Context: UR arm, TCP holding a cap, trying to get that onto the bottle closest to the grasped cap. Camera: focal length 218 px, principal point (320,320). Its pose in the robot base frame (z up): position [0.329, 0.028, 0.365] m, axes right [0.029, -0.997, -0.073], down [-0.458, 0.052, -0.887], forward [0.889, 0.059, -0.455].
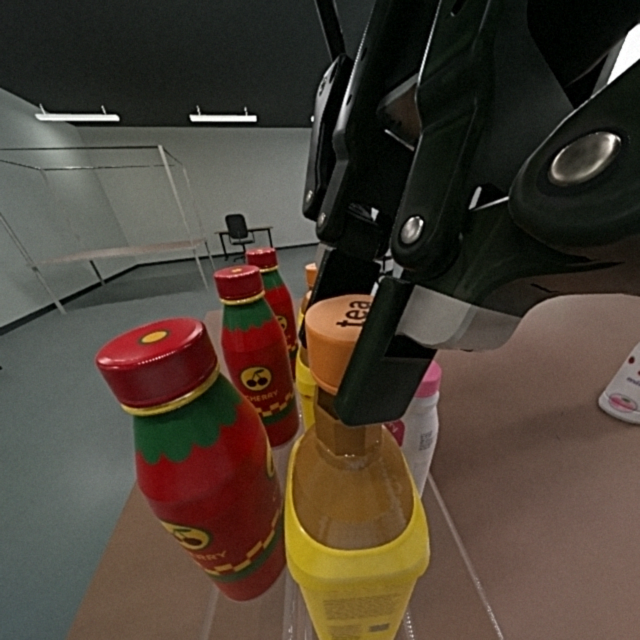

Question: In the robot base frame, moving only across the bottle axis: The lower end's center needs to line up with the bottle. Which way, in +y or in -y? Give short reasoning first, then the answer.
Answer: Move right ≈ -2.7 mm, along [-0.09, -1.00, 0.00]
Move away from the camera ≈ -3.4 mm, along [1.00, -0.09, 0.00]
y: -2.7 × -1.0 + -3.4 × -0.09 = 3.0 mm
So: +y
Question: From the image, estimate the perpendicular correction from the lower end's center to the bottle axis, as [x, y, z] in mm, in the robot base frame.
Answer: [-3.2, 2.9, 0.0]
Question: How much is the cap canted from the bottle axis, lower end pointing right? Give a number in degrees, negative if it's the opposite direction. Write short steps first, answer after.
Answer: Lower end at (354,365)
20 mm back along its center line: (353,314)
If it were straight, that would be at (354,314)
The difference has a component of 0.3 px left
At about 3.28 px/mm, that's 0.3 / 3.28 = 0.1 mm
Its rear end leans asin(0.1 / 20) = 0° that way
So: 0
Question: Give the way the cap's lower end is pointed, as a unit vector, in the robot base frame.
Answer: [0.02, -0.01, -1.00]
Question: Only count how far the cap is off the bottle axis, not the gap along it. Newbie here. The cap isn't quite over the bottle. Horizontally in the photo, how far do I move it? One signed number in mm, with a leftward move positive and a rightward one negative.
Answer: +2.7 mm
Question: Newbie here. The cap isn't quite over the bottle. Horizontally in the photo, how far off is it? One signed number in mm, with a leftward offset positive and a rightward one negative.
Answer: -2.7 mm
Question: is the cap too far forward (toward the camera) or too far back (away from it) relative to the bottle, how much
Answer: too far back, 3.4 mm
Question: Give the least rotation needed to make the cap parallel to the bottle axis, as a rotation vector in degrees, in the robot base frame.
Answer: [0, 1, 0]
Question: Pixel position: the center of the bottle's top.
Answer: (347,394)
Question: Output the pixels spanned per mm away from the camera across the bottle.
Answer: 2.1
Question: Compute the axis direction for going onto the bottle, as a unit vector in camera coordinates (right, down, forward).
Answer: [0.07, 0.89, 0.45]
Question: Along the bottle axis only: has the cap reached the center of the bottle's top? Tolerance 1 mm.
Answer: no
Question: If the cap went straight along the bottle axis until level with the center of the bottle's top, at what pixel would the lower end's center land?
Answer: (354,387)
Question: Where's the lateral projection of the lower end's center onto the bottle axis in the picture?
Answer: (346,372)
